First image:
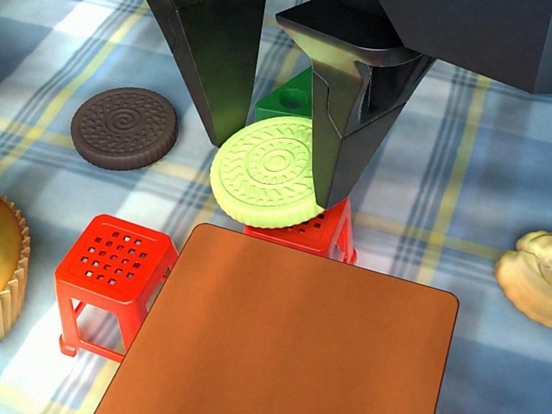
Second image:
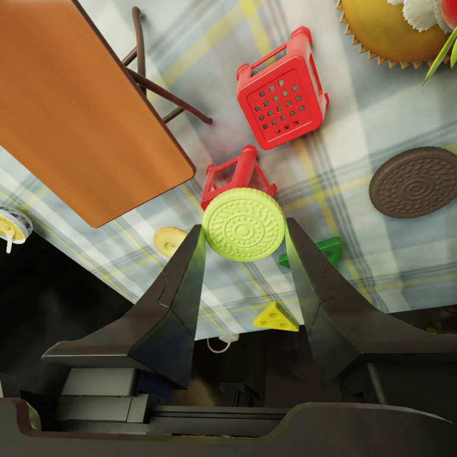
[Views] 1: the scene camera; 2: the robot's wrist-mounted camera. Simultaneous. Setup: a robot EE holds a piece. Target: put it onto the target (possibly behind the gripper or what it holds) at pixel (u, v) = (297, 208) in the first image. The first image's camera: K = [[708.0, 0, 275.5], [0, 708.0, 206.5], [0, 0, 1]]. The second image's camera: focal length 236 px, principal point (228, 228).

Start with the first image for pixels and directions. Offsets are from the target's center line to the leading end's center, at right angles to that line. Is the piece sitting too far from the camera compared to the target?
Yes
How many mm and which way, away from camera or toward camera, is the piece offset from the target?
6.7 mm away from the camera.
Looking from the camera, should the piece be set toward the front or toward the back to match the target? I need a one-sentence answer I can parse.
It should be set toward the front.
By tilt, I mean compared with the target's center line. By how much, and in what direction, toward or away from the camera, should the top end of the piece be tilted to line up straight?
2.5° toward the camera
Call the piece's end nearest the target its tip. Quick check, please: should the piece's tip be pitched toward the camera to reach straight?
No
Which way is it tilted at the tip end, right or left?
right
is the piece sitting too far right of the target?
no
